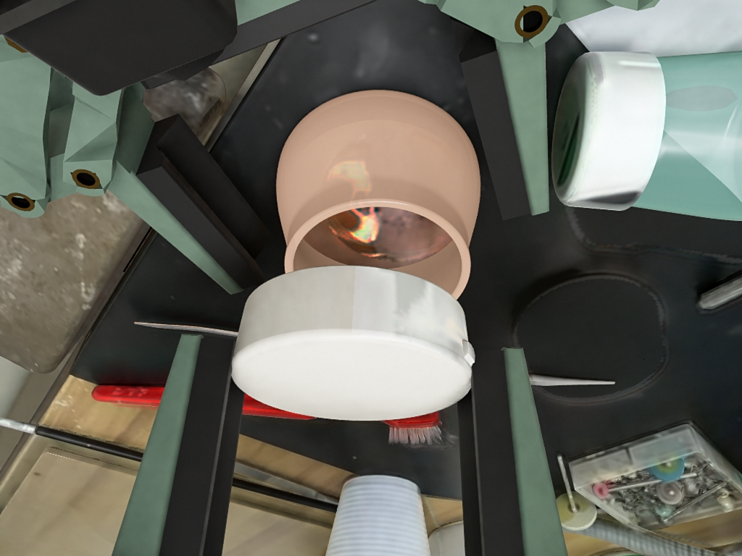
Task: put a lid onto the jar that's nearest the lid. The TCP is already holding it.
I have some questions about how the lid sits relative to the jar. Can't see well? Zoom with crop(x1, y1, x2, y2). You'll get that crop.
crop(160, 60, 610, 510)
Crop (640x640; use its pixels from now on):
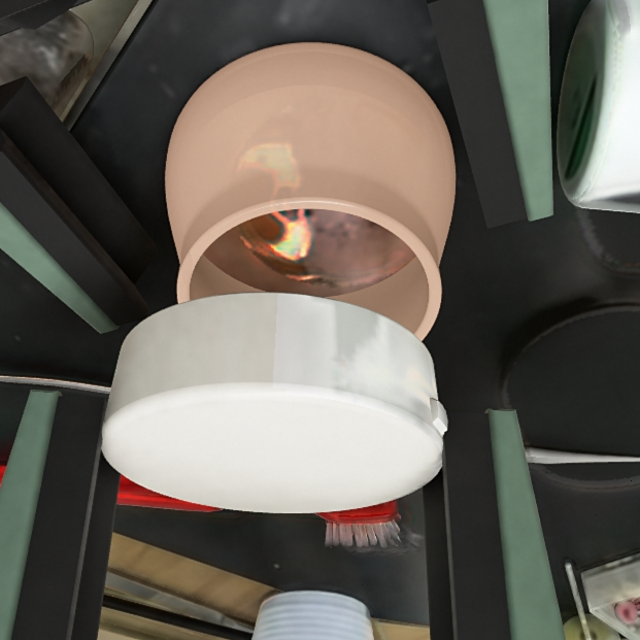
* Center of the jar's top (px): [308, 304]
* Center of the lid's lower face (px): [277, 372]
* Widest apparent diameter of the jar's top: 264 px
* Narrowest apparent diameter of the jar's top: 185 px
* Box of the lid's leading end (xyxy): [119, 289, 433, 431]
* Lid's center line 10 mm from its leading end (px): [274, 423]
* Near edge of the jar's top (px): [313, 198]
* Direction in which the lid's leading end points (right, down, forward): [0.03, -0.86, 0.51]
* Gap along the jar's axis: 12 mm
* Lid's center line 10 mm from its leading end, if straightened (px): [275, 417]
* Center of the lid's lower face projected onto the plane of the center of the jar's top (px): [279, 323]
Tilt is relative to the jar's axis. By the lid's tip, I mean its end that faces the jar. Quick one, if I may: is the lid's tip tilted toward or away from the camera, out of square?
Toward
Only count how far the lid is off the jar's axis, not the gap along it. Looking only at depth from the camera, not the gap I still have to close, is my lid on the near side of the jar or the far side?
It's on the far side.
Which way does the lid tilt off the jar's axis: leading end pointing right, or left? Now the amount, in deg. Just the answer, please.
Right, 0.7 degrees
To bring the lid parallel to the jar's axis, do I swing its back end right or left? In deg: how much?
Right, 0.7 degrees
